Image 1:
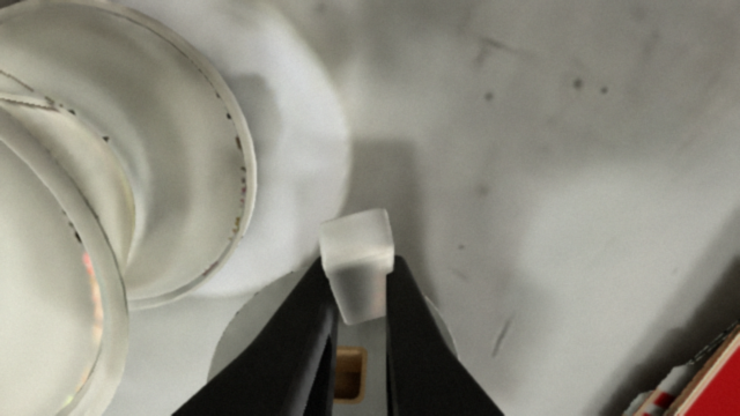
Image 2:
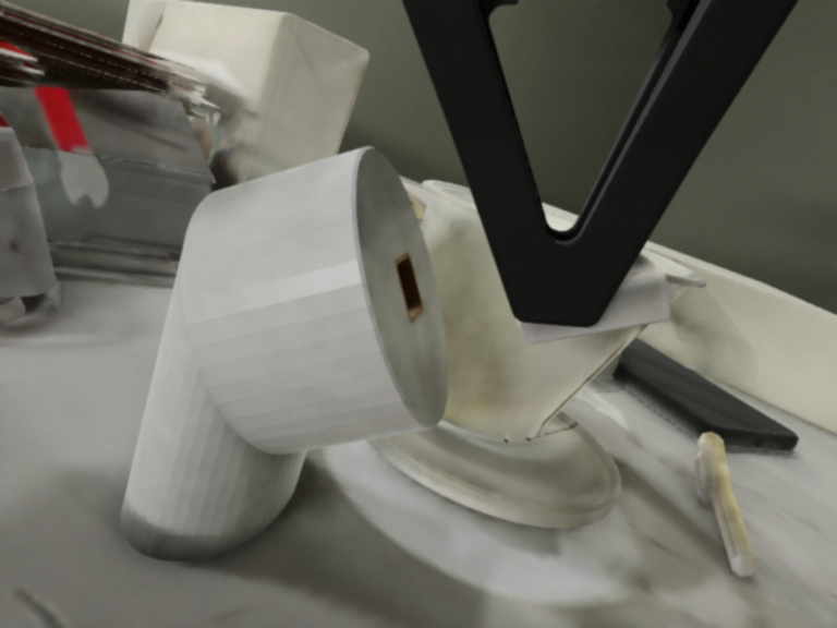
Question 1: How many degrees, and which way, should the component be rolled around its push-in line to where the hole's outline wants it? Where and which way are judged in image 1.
13° clockwise.
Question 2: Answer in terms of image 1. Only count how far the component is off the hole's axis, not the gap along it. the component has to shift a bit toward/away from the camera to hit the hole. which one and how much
toward, 6 mm
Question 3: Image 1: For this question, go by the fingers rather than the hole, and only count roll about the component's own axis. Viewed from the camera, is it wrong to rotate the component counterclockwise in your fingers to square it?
Yes
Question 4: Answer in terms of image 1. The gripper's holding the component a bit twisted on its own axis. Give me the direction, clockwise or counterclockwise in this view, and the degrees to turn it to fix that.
Clockwise, 11°
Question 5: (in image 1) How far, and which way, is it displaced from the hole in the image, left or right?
10 mm right
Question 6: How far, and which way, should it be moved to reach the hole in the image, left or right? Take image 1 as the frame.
10 mm left
